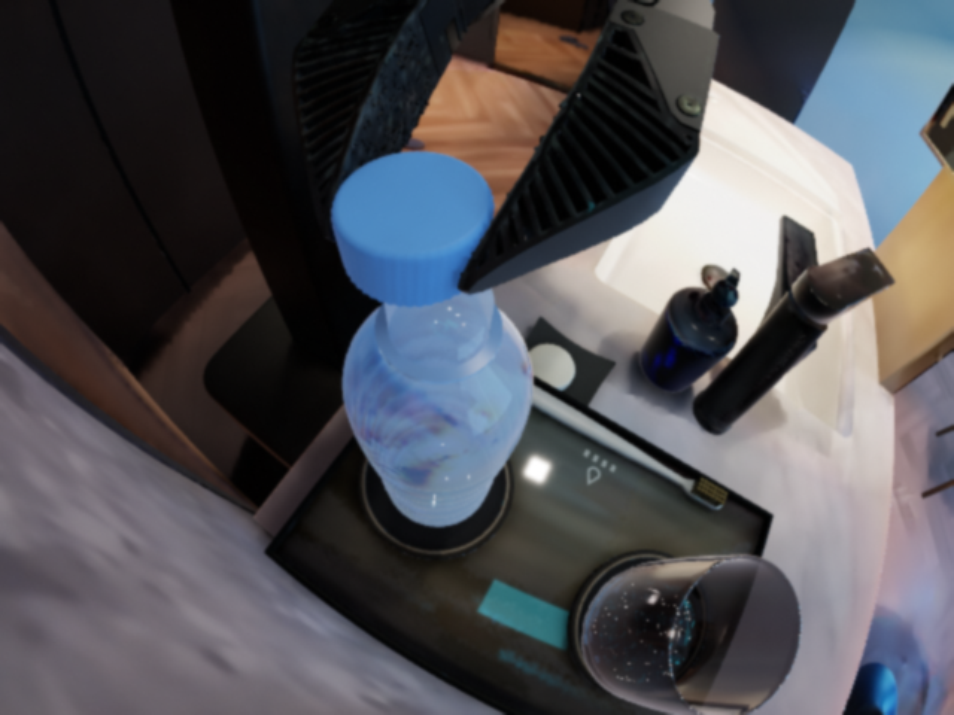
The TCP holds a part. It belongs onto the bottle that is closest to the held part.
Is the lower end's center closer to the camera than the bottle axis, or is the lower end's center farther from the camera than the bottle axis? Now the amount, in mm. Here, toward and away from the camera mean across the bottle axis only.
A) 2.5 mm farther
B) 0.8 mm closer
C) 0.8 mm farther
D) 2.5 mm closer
A
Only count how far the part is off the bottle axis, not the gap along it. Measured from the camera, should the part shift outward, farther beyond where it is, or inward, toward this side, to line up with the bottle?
Inward
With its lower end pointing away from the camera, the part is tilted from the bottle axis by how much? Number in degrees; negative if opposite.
+4
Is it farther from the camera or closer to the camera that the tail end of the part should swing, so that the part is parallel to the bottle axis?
farther
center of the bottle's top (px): [439, 298]
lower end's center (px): [415, 246]
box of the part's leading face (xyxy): [342, 197, 488, 307]
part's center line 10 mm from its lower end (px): [412, 211]
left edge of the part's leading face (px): [342, 249]
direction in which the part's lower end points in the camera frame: [-0.06, 0.45, 0.89]
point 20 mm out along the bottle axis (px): [441, 235]
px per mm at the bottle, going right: 4.4
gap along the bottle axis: 14.5 mm
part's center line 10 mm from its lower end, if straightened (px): [414, 209]
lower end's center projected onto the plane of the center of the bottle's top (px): [416, 290]
